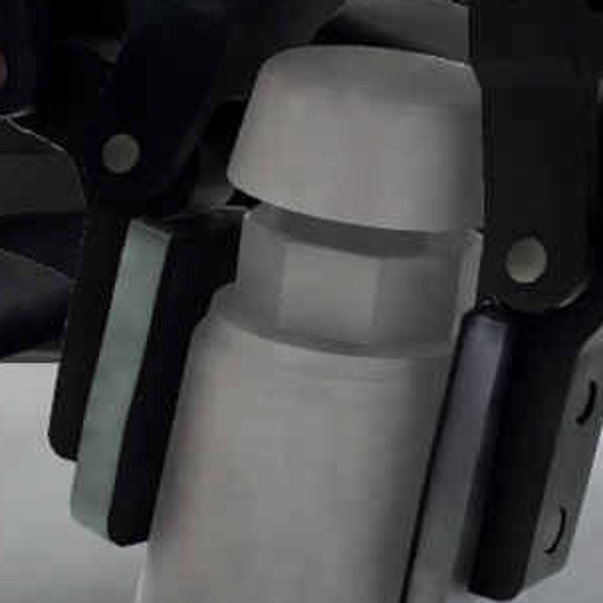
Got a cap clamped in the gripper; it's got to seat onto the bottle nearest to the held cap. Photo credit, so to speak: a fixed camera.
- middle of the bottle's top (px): [365, 225]
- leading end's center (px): [370, 190]
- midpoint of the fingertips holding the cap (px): [277, 589]
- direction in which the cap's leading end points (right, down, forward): [-0.16, 0.97, 0.20]
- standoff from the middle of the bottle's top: 4.9 mm
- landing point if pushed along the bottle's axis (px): [365, 230]
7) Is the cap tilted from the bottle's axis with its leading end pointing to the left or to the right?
left
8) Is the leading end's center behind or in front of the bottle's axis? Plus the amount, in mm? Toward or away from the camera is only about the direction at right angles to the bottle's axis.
in front, 2.4 mm
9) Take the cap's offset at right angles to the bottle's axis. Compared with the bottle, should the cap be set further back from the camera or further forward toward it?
Further back
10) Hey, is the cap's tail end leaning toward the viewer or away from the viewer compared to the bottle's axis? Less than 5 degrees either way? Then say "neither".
neither
